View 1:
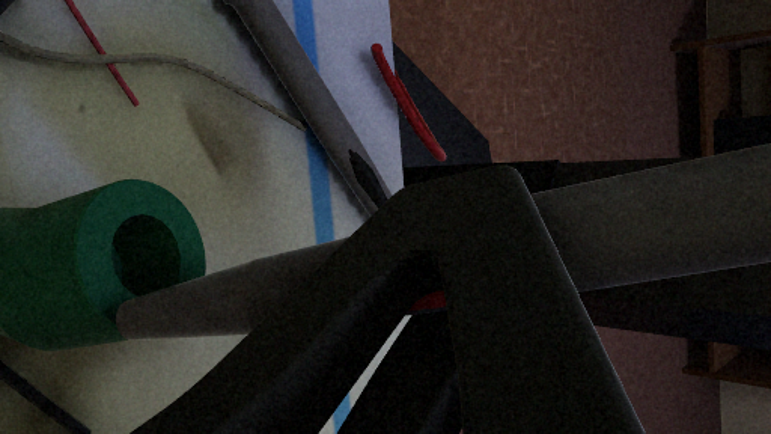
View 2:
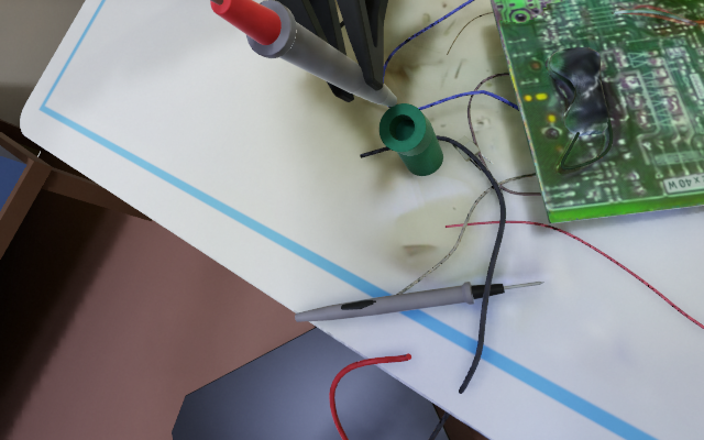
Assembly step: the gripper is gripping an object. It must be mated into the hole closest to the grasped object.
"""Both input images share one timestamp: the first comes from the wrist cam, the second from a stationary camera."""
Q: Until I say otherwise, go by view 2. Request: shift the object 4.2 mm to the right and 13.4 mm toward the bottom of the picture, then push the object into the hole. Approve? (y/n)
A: No. Tilt the object's rear end 3 degrees toward the top of the picture, pivoting on its leading end. Then make that move, and push it straight in.
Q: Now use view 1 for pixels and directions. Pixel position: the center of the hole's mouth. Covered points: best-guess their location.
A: (147, 256)
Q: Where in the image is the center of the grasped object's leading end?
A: (130, 320)
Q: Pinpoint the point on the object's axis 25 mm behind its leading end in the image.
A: (265, 296)
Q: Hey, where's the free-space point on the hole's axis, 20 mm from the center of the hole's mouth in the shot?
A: (236, 234)
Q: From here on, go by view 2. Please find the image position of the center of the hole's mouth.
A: (401, 127)
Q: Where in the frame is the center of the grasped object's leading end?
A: (391, 101)
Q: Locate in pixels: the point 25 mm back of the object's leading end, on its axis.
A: (378, 92)
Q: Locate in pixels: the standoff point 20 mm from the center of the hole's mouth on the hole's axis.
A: (393, 121)
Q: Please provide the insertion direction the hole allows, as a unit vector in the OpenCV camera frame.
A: [0.34, -0.07, 0.94]
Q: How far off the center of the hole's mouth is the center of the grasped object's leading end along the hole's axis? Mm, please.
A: 6.0 mm
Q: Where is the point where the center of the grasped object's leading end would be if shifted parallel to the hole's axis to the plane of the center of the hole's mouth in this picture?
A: (394, 103)
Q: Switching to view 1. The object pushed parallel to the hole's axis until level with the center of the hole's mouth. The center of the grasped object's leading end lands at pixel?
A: (104, 324)
